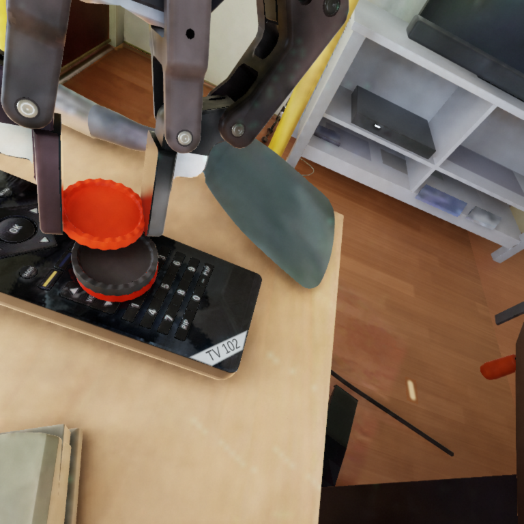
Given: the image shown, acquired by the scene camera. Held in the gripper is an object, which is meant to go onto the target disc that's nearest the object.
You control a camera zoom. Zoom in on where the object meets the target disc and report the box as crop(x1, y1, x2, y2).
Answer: crop(0, 90, 220, 310)
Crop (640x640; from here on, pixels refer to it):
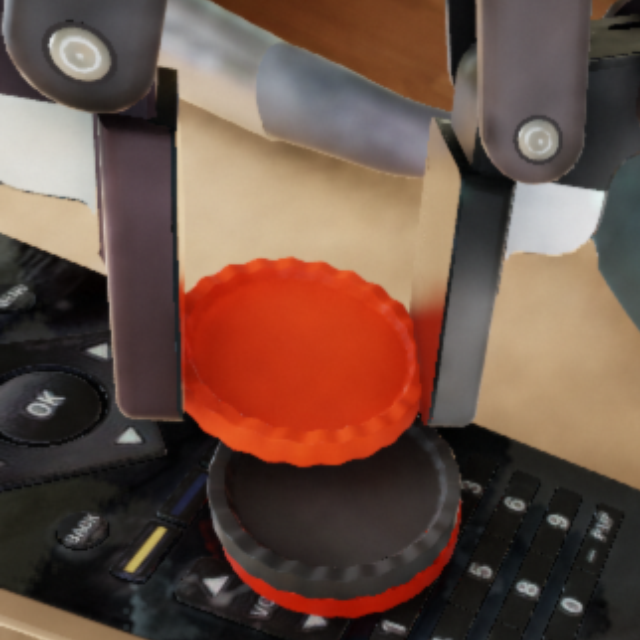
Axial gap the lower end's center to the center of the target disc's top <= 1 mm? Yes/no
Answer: No
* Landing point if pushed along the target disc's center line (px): [304, 394]
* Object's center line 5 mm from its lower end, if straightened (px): [302, 349]
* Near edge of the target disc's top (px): [343, 580]
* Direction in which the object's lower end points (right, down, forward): [-0.43, 0.51, 0.74]
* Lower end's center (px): [303, 372]
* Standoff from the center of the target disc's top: 0.5 cm
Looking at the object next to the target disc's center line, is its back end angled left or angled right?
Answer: Right
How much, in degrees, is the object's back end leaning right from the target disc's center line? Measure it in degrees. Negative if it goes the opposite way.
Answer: 5
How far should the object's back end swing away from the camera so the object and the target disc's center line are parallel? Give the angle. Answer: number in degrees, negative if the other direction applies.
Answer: 3
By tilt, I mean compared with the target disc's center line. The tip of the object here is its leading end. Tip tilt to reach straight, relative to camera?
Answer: 3° toward the camera.
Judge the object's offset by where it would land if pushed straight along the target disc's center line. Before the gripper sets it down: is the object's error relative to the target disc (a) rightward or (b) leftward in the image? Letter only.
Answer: b
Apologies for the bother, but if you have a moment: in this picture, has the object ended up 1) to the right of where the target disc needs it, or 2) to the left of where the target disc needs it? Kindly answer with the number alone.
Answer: 2
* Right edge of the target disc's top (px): [462, 476]
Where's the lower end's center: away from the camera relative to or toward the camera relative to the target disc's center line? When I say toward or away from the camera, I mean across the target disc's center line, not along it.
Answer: Away
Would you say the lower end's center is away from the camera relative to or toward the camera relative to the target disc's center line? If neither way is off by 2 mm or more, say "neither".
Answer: Away
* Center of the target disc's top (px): [340, 478]
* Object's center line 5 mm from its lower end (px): [305, 350]
